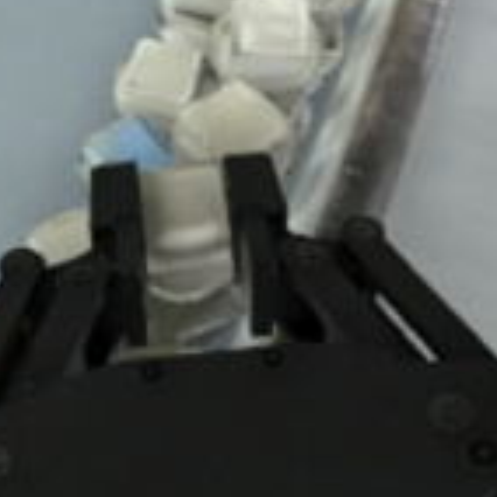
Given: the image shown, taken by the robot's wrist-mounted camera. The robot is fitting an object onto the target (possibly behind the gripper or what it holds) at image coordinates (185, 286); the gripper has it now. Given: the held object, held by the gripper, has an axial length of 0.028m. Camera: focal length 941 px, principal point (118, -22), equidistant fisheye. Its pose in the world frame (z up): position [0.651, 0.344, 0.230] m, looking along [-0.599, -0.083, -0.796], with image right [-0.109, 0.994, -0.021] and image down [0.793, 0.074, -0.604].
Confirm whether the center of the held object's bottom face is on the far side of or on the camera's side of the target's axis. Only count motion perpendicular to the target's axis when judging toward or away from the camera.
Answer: far side

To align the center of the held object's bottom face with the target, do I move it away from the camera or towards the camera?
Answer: towards

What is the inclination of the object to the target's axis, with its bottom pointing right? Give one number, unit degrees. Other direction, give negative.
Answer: 1

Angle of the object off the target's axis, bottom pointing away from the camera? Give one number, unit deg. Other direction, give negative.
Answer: -1

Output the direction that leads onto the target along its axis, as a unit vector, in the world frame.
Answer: [0.00, 0.00, -1.00]

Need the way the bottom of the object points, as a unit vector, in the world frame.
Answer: [0.02, 0.02, -1.00]

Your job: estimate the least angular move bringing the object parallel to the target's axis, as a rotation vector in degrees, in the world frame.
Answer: [-1, 1, 0]

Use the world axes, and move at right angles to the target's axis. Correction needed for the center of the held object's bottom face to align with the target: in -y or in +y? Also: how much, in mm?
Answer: +y, 1.6 mm
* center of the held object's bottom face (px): (180, 260)
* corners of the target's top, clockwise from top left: (124, 260), (211, 230), (247, 311), (157, 344)
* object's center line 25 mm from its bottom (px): (183, 212)
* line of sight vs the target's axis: 19 degrees
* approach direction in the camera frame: [0.02, 0.60, 0.80]
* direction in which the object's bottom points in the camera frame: [0.04, 0.62, 0.78]
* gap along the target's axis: 10.2 mm
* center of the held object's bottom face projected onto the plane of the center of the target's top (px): (179, 275)
